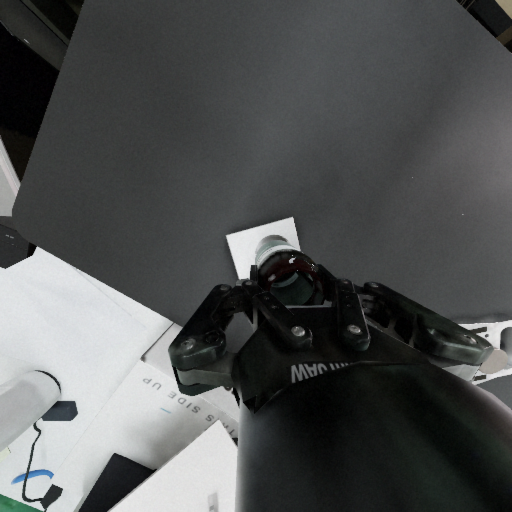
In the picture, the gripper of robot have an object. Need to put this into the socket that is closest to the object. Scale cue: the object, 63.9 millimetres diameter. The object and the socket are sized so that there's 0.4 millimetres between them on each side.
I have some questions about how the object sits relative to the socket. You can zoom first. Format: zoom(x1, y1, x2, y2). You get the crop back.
zoom(230, 200, 350, 320)
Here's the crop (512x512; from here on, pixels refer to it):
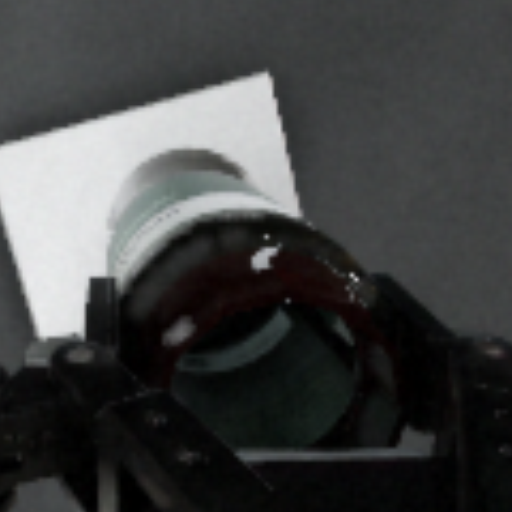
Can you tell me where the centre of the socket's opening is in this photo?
(187, 228)
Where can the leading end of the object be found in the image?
(195, 258)
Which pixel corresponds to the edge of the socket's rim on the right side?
(268, 228)
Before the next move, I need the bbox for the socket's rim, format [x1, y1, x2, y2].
[107, 147, 268, 305]
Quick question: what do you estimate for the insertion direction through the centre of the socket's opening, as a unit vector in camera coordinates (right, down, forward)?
[0.00, -0.17, 0.98]
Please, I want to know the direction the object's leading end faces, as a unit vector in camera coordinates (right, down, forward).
[-0.01, -0.23, 0.97]
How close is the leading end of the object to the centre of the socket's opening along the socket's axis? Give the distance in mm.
Unclear when looking along the axis: probably 20 to 47 mm. A look from the side would settle it.
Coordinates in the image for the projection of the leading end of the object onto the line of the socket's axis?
(198, 242)
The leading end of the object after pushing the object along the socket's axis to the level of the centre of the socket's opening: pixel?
(185, 241)
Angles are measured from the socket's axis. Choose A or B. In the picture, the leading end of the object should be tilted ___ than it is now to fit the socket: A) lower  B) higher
A
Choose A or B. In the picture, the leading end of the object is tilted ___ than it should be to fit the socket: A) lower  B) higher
B
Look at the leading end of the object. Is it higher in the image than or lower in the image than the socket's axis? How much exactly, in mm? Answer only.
Lower, 5.5 mm
